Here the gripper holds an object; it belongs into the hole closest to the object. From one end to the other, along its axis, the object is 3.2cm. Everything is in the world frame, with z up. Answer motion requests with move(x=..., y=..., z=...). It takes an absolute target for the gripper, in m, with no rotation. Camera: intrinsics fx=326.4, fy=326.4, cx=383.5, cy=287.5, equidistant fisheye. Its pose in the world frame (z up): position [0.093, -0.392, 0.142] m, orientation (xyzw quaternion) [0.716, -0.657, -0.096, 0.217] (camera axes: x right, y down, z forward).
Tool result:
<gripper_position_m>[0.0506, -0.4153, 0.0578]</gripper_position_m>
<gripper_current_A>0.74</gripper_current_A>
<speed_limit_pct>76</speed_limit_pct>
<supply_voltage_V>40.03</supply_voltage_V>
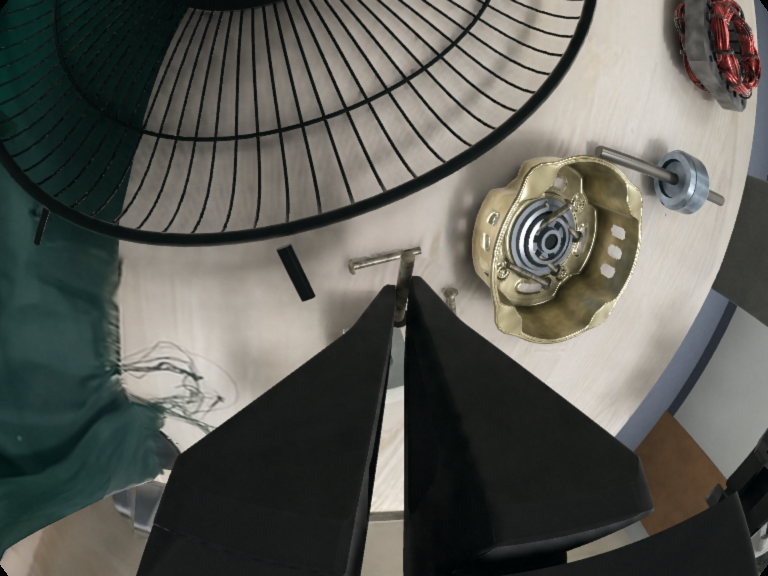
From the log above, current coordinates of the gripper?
[0.0506, -0.4153, 0.0578]
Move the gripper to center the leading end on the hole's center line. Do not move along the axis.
move(x=0.0489, y=-0.4150, z=0.0604)
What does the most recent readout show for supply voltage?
40.03 V
